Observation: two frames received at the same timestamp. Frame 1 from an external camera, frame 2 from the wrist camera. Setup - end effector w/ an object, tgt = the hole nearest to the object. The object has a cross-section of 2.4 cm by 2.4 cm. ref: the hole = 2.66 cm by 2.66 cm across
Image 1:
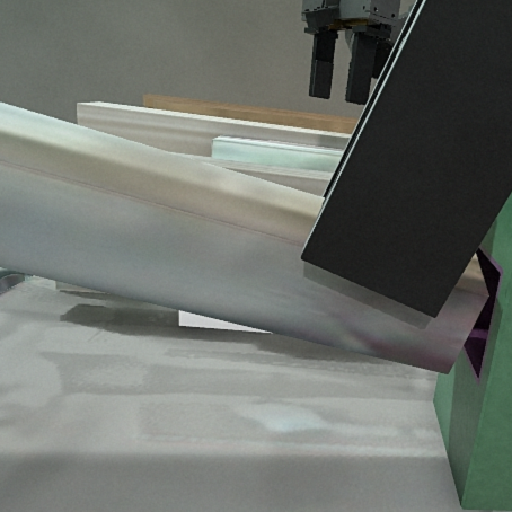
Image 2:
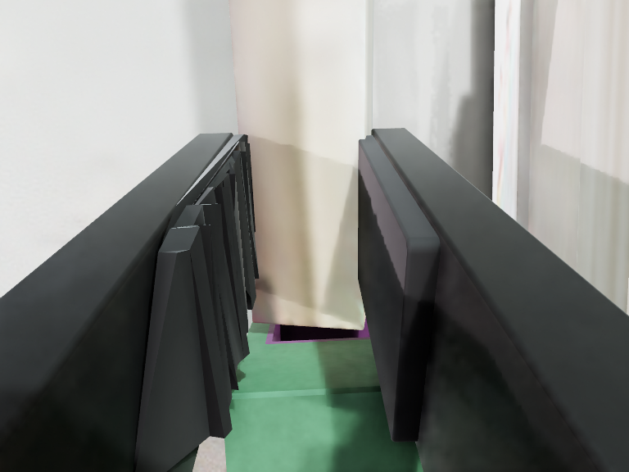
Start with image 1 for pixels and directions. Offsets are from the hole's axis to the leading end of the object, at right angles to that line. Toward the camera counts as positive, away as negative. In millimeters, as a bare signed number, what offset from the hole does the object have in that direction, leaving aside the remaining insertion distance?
3
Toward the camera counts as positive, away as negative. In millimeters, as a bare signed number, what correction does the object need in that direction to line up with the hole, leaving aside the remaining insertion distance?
-3
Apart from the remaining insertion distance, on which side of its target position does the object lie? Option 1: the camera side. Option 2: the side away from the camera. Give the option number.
1
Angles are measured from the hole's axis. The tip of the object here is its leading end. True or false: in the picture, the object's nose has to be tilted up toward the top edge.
True
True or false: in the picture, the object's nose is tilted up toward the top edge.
False
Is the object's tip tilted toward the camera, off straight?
No.
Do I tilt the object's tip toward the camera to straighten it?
Yes.
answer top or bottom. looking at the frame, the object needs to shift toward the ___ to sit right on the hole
top
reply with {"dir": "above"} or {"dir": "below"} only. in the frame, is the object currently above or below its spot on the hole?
{"dir": "below"}
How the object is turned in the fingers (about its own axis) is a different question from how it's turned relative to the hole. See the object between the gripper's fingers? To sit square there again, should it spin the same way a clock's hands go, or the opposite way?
It should spin the opposite way to a clock's hands, by 11°.
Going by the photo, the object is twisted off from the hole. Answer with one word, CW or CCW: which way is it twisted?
CW
